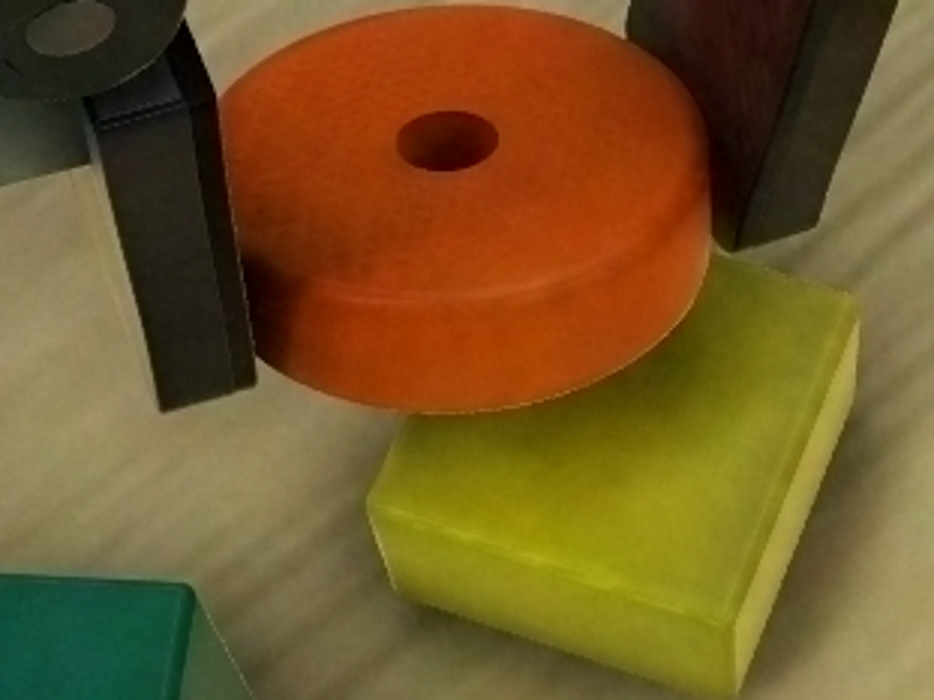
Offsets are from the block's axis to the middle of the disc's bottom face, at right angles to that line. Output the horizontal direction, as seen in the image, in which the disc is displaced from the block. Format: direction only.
left
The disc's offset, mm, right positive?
-9.8 mm
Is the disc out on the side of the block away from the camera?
Yes
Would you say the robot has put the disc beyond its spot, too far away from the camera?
Yes
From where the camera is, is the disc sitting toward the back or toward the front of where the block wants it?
back
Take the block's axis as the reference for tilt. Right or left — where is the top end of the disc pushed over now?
It is pushed over to the right.
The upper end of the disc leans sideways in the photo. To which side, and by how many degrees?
Right, 4°
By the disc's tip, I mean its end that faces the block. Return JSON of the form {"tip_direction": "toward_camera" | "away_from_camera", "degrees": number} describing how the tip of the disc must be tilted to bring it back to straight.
{"tip_direction": "away_from_camera", "degrees": 19}
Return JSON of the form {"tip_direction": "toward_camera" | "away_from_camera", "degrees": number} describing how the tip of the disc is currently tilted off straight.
{"tip_direction": "toward_camera", "degrees": 19}
